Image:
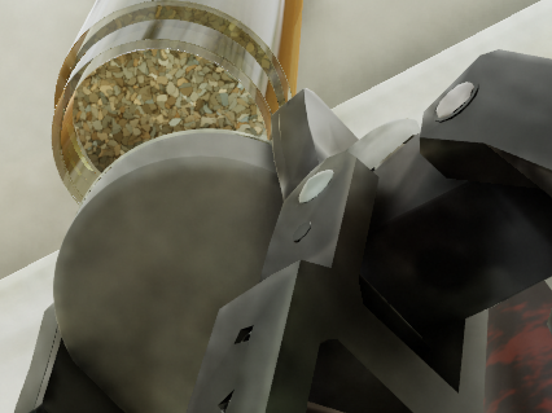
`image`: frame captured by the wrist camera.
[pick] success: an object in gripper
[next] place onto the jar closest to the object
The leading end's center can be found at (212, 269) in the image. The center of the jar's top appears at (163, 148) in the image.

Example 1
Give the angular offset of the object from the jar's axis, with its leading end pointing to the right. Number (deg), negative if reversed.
2
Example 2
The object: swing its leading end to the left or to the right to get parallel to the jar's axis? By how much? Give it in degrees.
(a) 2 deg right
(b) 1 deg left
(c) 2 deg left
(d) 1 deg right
c
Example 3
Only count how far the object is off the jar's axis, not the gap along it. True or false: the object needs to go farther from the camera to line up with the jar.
False
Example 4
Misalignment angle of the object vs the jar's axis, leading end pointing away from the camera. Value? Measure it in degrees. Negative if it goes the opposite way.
9
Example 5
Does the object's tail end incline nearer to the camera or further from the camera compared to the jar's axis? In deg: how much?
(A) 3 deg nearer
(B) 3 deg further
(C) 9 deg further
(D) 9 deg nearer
D
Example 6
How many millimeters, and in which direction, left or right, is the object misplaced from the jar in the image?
12.1 mm, right
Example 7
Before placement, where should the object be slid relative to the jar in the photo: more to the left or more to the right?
It should be slid more to the left.
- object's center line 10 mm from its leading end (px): (205, 296)
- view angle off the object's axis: 24 deg
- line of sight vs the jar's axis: 27 deg
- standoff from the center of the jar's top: 2.54 cm
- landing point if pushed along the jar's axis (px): (225, 191)
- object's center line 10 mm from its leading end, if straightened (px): (206, 305)
